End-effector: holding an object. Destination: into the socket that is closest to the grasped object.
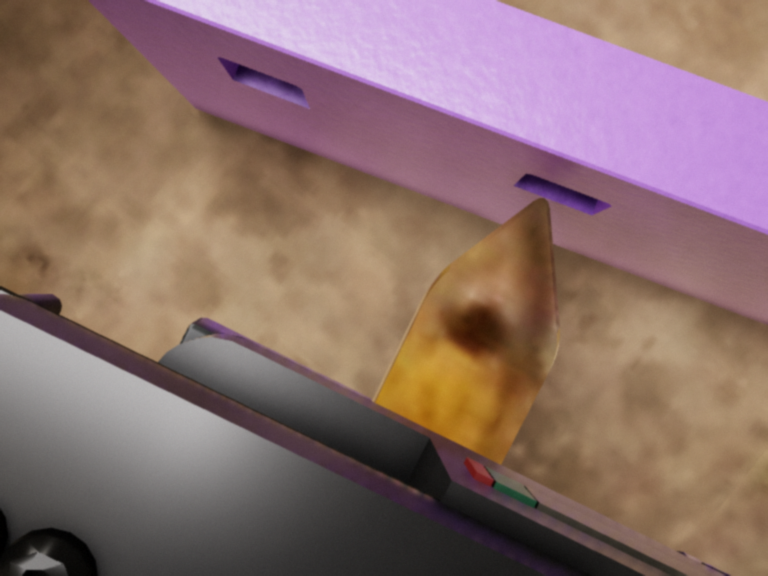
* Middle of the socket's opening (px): [561, 195]
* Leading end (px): [537, 205]
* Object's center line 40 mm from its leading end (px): [458, 375]
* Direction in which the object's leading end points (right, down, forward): [0.44, -0.89, 0.14]
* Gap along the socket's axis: 3.5 mm
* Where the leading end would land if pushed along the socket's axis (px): [543, 190]
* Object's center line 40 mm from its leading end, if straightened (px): [470, 381]
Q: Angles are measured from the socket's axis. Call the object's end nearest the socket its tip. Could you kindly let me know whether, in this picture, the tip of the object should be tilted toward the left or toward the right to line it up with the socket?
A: The tip should be tilted toward the left.
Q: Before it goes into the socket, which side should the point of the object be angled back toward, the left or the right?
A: It should be angled back toward the left.
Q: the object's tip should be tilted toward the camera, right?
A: yes
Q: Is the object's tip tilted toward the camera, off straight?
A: No.
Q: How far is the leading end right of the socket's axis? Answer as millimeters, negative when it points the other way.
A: -3.8
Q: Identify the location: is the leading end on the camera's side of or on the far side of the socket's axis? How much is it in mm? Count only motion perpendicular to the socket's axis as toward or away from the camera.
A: Far side, 1.1 mm
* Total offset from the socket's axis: 4.0 mm
